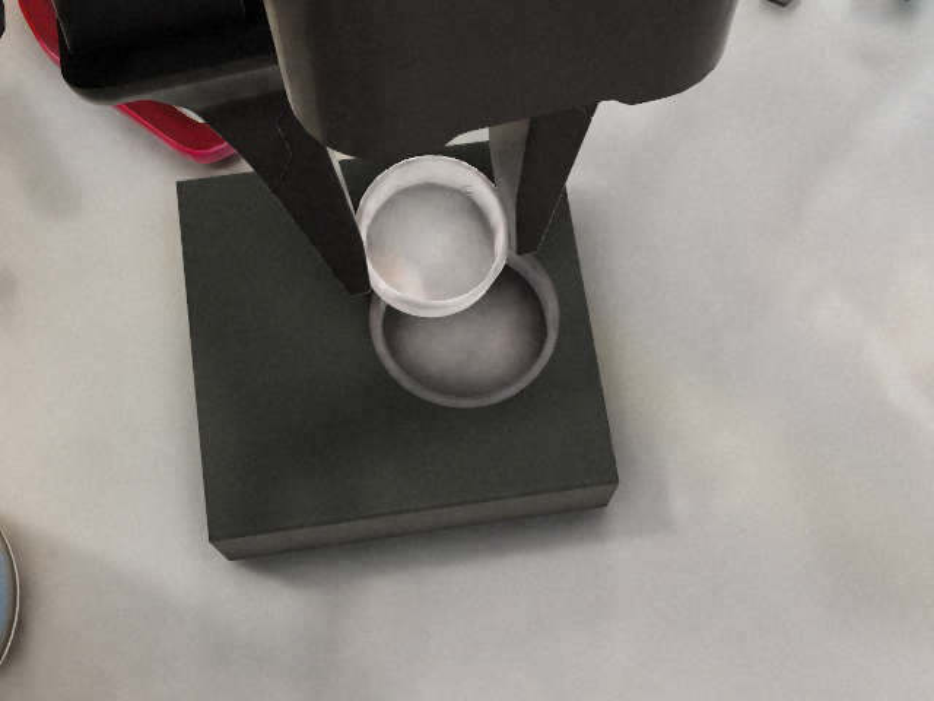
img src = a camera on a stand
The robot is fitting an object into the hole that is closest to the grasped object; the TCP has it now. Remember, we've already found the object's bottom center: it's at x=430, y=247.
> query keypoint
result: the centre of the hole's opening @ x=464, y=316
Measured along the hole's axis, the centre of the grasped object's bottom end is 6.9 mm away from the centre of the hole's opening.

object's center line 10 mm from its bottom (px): x=432, y=236
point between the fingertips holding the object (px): x=443, y=255
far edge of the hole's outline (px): x=461, y=236
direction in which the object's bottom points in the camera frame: [-0.06, 0.13, 0.99]
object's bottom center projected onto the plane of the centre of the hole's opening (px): x=430, y=260
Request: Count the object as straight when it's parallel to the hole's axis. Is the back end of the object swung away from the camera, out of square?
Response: No
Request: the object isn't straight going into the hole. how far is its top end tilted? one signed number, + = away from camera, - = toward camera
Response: -10°
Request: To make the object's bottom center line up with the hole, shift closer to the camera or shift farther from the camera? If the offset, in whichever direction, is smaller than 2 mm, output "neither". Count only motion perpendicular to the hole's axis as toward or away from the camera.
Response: closer
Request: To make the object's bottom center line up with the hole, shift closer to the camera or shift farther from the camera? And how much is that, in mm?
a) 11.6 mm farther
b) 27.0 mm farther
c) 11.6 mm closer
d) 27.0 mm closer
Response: c
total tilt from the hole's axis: 10 degrees
